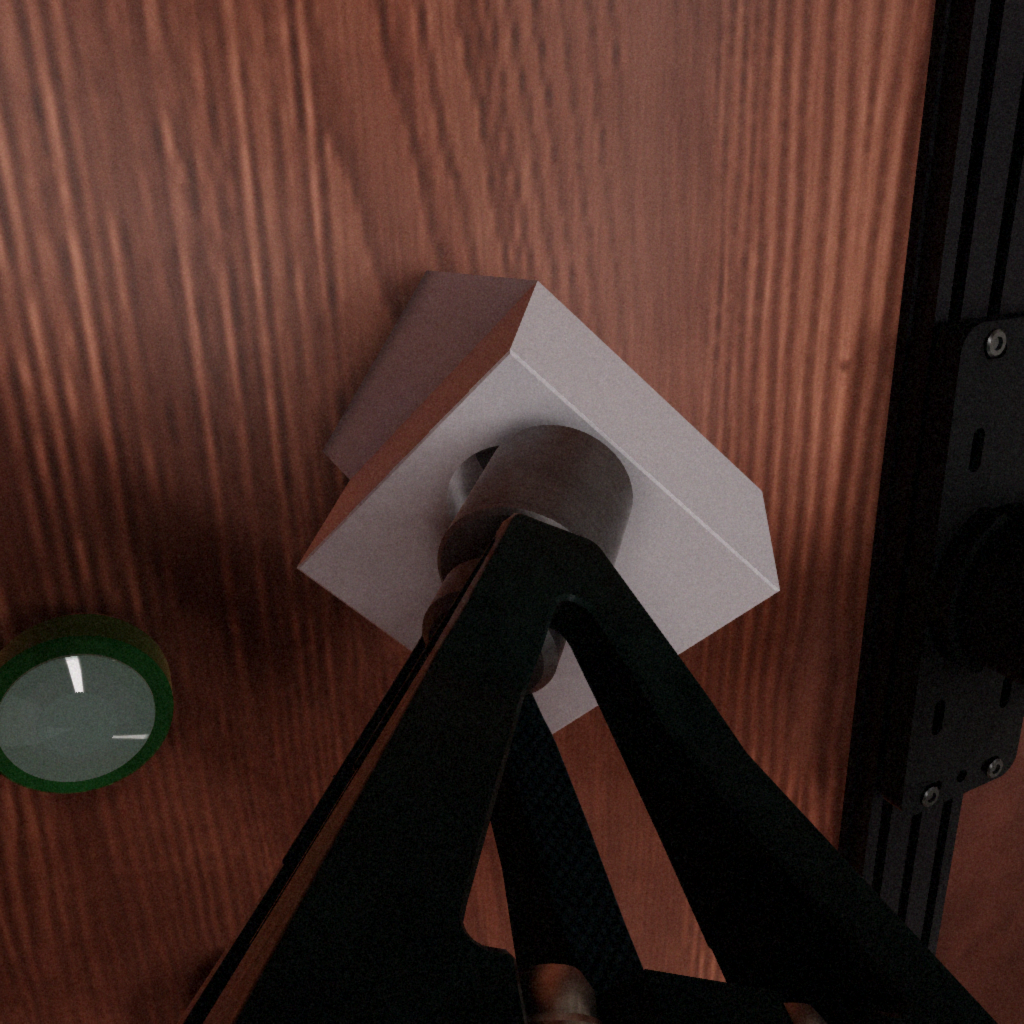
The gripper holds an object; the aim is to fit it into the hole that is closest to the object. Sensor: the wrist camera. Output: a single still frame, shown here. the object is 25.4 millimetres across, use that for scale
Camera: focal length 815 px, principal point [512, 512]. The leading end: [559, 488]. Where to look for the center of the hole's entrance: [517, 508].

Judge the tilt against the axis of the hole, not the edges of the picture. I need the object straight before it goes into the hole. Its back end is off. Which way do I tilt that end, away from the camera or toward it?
Toward the camera.
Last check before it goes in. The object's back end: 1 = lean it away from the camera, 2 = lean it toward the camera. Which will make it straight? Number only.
2
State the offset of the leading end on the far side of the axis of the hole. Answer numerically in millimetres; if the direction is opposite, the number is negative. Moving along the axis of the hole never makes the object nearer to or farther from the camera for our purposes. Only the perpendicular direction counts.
-10.0
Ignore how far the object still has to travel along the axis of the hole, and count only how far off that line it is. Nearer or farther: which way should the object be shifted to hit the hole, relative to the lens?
Farther
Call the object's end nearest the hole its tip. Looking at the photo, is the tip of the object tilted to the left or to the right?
To the right.
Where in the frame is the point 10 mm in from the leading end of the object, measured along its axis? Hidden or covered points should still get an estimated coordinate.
[544, 521]
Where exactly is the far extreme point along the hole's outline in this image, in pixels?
[505, 563]
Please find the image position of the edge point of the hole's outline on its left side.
[447, 491]
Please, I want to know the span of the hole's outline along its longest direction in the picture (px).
145
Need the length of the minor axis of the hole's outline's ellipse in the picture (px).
119
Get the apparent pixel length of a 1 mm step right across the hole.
5.4
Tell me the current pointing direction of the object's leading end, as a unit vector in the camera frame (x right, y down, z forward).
[0.28, -0.55, 0.78]
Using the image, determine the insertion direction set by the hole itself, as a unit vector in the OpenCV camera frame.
[0.15, -0.55, 0.82]
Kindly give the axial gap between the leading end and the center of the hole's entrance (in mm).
5.8
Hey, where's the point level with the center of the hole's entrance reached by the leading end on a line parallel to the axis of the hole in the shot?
[563, 471]
